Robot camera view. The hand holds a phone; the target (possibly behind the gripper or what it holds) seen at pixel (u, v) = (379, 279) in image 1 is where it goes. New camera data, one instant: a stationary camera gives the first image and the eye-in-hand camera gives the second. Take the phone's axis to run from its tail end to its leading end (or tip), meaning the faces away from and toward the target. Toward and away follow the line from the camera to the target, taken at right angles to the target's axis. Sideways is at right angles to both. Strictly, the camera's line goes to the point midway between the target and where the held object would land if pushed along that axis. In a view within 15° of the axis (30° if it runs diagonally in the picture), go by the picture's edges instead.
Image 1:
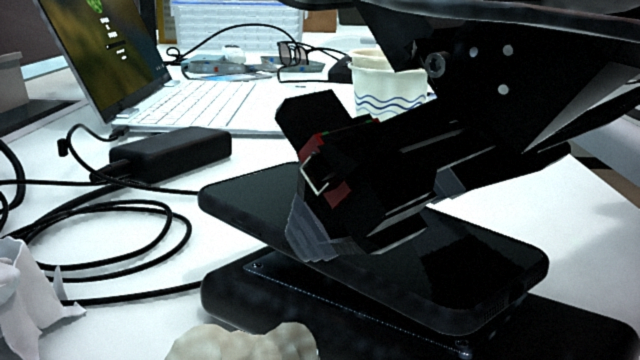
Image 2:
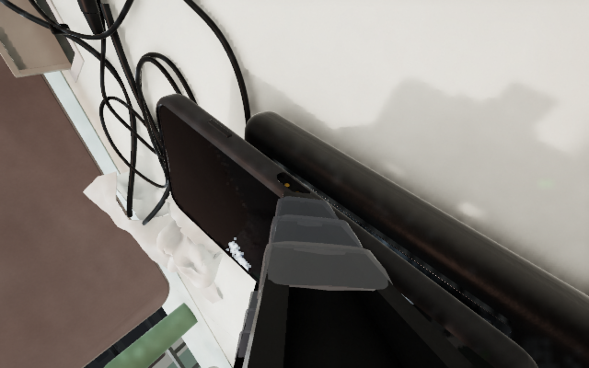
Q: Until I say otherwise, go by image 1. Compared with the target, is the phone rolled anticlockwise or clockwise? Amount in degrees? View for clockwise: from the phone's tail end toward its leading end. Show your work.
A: Across its leading end, its midline runs from [247, 190] to [511, 307]
Matched to the target, that would run from [236, 194] to [520, 298]
So it's rolled about 6° clockwise
Final answer: Clockwise, 6°
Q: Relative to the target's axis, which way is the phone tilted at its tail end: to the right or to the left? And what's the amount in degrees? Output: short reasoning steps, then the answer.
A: Leading end at [356, 238]
10 mm back along its center line: [358, 220]
If it were straight, that would be at [357, 219]
The difference has a component of 0.8 px to the right
At about 2.07 px/mm, that's 0.8 / 2.07 = 0.4 mm
Its tail end leans asin(0.4 / 10) = 2° that way, so its leading end points to the left
Final answer: Right, 2°
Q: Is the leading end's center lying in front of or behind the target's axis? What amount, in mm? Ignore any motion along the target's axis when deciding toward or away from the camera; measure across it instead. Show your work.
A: Image 1: leading end at [356, 238], target at [379, 279]
Image 2: leading end at [293, 244], target at [335, 260]
Let g be the gap along the axis, d the offset away from image 1's camera, and s the offset to the right in image 1
s ≈ -11.8 mm
In image 1 it looks 19.0 mm out along the axis: 0.89 g + 0.45 d + 0.01 s = 19.0
In image 2 it looks 7.7 mm out along the axis: 0.82 g - 0.45 d - 0.35 s = 7.7
Solving: g = 13.3 mm, d = 16.2 mm
Final answer: Behind, 16.2 mm
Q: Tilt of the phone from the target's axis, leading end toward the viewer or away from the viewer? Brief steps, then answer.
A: If it were straight, the phone would be seen about 67° from end-on
It's seen about 64° from end-on
Its tail end leans 67 - 64 = 3° toward the viewer, so its leading end points away from the viewer
Final answer: Away
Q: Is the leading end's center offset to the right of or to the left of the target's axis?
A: Left
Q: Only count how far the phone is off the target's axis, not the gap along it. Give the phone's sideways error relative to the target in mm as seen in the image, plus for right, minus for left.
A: -11.8 mm
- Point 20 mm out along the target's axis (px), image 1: [381, 240]
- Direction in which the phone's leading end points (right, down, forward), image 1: [-0.05, 0.93, 0.35]
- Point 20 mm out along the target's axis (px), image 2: [312, 288]
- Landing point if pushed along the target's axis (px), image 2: [309, 228]
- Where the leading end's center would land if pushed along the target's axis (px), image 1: [356, 263]
